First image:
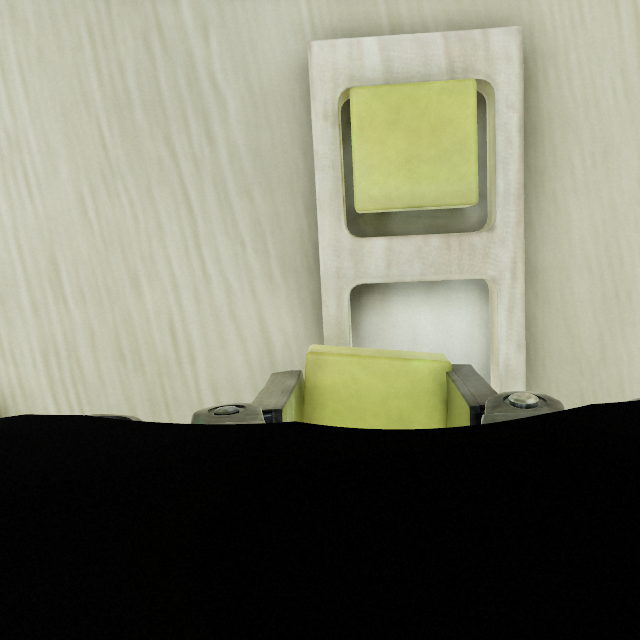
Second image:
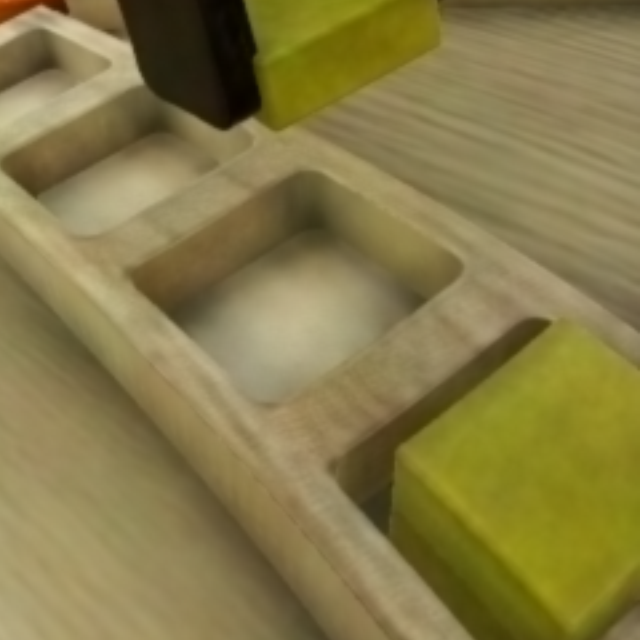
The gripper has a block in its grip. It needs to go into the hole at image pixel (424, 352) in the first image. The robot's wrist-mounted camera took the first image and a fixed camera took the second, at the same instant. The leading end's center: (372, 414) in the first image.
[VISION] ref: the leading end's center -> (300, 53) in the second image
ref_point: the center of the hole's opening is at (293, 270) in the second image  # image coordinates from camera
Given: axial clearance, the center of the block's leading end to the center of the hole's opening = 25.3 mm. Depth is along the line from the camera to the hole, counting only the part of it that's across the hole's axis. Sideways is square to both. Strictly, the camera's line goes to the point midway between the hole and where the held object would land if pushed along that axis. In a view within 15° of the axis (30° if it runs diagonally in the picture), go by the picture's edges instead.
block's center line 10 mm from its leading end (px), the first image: (373, 427)
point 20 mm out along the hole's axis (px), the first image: (431, 367)
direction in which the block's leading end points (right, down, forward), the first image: [0.06, -0.14, 0.99]
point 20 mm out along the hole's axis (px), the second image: (276, 150)
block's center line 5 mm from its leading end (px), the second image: (293, 21)
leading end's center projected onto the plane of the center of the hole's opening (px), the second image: (322, 201)
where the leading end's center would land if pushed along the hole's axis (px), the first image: (372, 388)
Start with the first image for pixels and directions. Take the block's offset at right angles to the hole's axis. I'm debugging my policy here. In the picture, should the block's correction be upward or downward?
Upward
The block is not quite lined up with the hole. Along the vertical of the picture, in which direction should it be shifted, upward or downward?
Upward
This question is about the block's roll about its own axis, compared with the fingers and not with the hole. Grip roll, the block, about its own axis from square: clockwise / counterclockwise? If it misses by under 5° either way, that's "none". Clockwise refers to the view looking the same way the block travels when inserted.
clockwise
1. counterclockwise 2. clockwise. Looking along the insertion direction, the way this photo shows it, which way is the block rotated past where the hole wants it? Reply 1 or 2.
2
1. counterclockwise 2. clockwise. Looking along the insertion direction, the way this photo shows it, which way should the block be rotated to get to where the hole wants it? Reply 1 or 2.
1
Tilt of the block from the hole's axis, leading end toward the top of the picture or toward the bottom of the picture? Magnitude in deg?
0°
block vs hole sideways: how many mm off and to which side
13.7 mm, left
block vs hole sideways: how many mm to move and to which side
13.7 mm, right
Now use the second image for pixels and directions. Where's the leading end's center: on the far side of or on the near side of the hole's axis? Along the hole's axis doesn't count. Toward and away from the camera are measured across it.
far side
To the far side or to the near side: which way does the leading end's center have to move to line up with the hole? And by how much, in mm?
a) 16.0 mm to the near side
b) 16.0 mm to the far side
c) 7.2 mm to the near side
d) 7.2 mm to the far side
a
